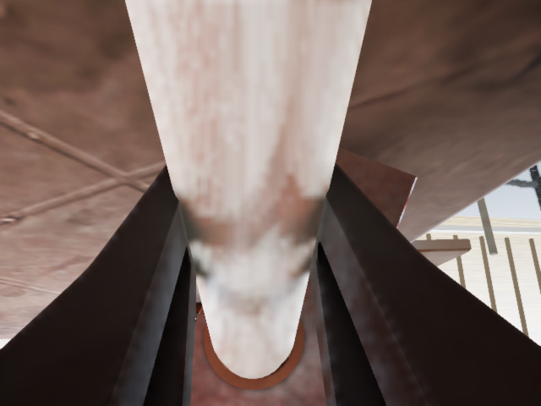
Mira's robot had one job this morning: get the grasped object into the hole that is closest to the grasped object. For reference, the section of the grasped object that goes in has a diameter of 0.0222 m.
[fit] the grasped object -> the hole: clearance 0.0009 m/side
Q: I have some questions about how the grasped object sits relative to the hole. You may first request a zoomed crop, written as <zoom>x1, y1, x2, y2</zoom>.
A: <zoom>150, 176, 380, 406</zoom>
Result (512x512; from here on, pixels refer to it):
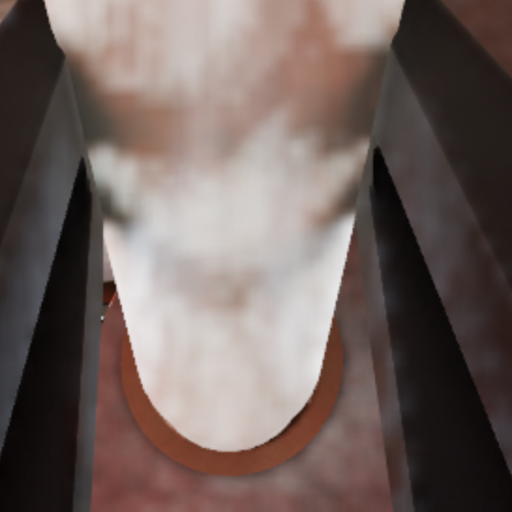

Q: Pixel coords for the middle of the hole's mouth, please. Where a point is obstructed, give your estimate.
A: (231, 357)

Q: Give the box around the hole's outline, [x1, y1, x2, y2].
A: [143, 268, 320, 451]

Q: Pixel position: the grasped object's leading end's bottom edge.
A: (228, 453)

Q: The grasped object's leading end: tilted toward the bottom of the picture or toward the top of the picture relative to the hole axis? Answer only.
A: Down

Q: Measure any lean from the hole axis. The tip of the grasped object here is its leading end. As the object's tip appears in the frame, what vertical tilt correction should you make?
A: Tip tilted up

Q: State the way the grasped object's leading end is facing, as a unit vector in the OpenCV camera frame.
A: [-0.03, 0.55, 0.84]

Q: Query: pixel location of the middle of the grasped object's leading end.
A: (230, 376)

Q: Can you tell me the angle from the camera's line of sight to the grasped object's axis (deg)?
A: 18°

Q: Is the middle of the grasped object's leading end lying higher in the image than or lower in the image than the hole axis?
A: Lower

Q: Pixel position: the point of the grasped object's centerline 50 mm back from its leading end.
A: (228, 200)

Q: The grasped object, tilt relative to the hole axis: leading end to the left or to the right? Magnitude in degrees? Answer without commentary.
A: Left, 3°

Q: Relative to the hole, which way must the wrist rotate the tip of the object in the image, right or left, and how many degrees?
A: Right, 3 degrees

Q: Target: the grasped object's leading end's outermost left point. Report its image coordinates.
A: (154, 375)

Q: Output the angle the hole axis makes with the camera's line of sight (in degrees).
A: 9°

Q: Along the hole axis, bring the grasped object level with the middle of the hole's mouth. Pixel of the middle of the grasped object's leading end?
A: (233, 384)

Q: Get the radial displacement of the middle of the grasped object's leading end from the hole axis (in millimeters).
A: 4 mm

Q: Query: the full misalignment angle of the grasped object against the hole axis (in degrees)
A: 11°
